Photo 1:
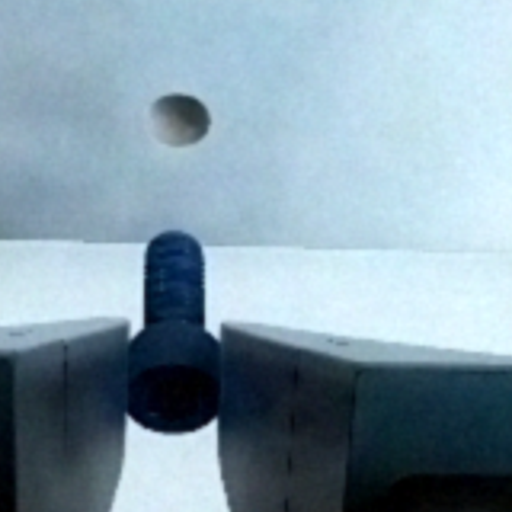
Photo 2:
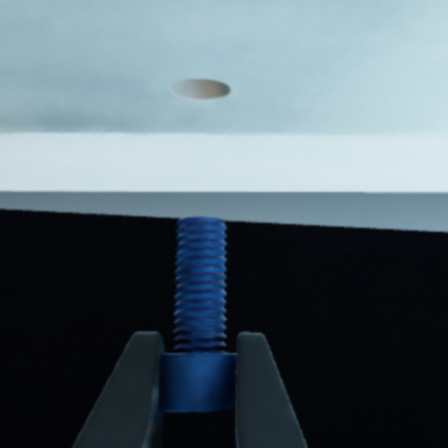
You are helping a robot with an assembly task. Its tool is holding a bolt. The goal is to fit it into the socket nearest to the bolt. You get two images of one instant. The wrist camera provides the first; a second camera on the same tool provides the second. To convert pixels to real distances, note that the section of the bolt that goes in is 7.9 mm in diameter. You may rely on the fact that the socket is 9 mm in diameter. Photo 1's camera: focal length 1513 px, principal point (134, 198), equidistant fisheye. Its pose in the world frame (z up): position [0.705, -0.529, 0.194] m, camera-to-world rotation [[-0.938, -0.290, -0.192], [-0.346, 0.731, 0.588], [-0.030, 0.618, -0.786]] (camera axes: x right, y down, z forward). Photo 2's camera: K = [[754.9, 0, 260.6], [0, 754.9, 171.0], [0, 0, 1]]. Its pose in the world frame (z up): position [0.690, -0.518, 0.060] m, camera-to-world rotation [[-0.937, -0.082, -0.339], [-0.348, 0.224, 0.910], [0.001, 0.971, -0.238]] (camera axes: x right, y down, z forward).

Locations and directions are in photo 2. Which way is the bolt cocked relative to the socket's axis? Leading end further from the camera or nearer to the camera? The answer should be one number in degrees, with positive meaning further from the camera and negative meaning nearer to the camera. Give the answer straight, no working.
+1
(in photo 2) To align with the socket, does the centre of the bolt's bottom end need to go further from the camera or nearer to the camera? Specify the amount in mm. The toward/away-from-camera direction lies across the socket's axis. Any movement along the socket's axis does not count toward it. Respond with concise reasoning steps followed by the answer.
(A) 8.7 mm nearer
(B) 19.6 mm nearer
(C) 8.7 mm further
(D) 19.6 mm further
Photo 2: leading end at (201, 221), socket at (199, 90)
Photo 1: leading end at (174, 254), socket at (177, 121)
Let g be the gap along the axis, d the offset away from photo 2's camera, and s the offset to the right in photo 2
s ≈ 0.6 mm
In photo 2 it looks 20.3 mm out along the axis: 0.94 g + 0.34 d = 20.3
In photo 1 it looks 17.8 mm out along the axis: 0.58 g + 0.81 d + 0.07 s = 17.8
Solving: g = 18.4 mm, d = 8.7 mm
Answer: A
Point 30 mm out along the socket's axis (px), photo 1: (175, 260)
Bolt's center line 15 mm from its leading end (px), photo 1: (173, 329)
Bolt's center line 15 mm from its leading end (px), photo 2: (200, 320)
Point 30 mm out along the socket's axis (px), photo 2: (195, 292)
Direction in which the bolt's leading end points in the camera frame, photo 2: [-0.01, -0.97, 0.25]
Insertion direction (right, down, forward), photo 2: [0.00, -0.97, 0.24]
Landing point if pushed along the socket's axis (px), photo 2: (203, 109)
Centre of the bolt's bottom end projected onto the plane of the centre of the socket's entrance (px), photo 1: (175, 171)
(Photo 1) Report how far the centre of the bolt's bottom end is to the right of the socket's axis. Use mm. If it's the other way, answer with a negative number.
-0.1
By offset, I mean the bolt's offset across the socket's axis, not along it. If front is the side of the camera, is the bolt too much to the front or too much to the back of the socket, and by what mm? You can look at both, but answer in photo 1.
Too much to the back, 8.8 mm.
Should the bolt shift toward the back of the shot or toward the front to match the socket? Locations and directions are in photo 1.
Toward the front
